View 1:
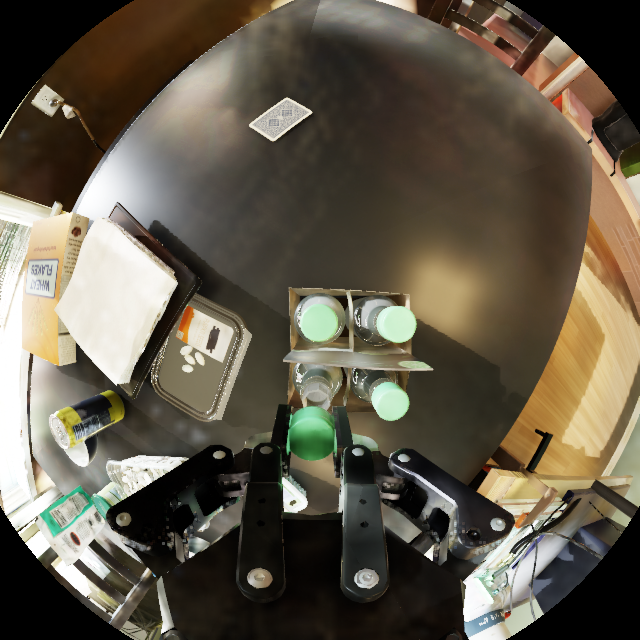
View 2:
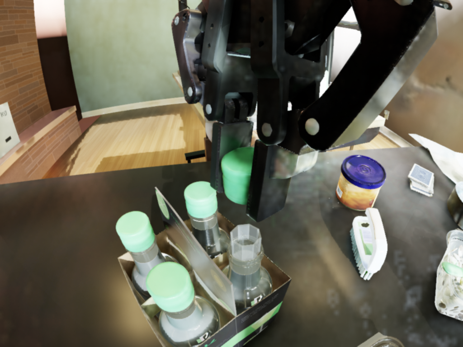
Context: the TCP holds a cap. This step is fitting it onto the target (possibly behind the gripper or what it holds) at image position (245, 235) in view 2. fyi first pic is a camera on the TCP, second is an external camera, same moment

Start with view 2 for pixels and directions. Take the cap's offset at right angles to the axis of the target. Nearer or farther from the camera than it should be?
nearer
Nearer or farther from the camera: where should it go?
farther
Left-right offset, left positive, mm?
-1.0 mm
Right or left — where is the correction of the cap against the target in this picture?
Left
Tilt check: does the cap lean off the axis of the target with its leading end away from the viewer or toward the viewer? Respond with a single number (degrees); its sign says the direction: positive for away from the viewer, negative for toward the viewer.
+1.2
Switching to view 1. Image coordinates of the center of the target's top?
(316, 402)
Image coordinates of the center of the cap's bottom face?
(312, 426)
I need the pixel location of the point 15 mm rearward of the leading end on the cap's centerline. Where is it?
(311, 437)
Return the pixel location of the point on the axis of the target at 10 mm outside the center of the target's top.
(315, 407)
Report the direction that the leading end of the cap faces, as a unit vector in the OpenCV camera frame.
[-0.02, 0.01, 1.00]
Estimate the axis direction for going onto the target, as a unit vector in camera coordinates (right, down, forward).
[0.00, -0.04, 1.00]
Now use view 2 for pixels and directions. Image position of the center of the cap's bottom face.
(248, 188)
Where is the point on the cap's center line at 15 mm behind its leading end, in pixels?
(247, 164)
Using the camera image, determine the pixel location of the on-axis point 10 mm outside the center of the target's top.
(245, 224)
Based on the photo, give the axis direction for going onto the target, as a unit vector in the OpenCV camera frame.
[0.03, 0.83, 0.56]
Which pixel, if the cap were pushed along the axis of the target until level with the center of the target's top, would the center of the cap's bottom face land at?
(247, 236)
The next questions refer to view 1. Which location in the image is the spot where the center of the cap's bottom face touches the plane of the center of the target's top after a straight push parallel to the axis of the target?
(314, 402)
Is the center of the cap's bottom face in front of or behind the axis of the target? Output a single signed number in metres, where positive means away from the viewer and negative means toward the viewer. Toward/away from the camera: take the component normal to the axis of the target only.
0.0000
